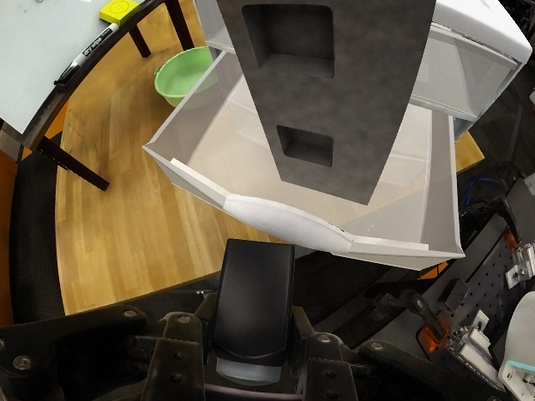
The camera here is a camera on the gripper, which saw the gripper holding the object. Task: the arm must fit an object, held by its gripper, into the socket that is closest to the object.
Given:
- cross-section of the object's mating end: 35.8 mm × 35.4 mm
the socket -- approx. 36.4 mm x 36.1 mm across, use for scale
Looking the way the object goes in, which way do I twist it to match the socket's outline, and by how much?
Counterclockwise, 6°
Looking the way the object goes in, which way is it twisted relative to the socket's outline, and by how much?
Clockwise, 6°
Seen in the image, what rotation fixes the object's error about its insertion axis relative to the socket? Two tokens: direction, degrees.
anticlockwise 6
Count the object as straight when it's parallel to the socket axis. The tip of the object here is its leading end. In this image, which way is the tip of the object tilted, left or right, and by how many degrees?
Left, 13 degrees
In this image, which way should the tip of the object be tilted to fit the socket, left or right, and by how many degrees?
Right, 13 degrees
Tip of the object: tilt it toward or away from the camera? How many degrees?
Toward, 20°
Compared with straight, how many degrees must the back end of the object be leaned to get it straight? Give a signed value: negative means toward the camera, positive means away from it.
+20°
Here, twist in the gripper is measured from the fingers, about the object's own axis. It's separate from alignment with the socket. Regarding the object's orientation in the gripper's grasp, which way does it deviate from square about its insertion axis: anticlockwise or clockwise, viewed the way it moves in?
Anticlockwise
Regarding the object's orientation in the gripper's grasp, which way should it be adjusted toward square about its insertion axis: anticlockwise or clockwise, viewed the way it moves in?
Clockwise
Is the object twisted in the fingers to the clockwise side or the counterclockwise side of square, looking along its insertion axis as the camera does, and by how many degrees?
the counterclockwise side, 8 degrees
